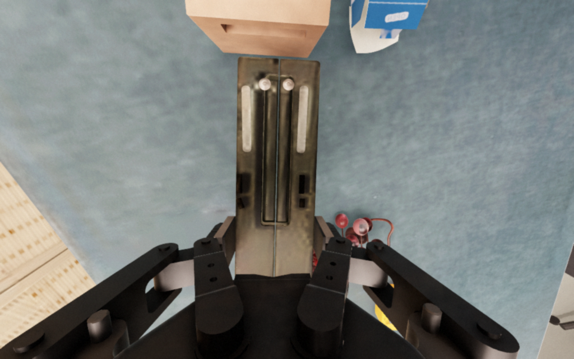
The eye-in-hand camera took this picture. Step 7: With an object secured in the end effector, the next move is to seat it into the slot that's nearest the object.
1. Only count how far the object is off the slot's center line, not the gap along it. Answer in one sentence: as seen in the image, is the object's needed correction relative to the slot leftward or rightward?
Its needed correction is leftward.
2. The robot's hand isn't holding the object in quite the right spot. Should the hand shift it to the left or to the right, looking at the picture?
It should shift it to the left.
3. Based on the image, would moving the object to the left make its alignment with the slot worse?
No
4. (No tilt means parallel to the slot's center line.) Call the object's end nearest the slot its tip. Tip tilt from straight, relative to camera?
16° away from the camera.
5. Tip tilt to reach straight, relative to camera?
16° toward the camera.
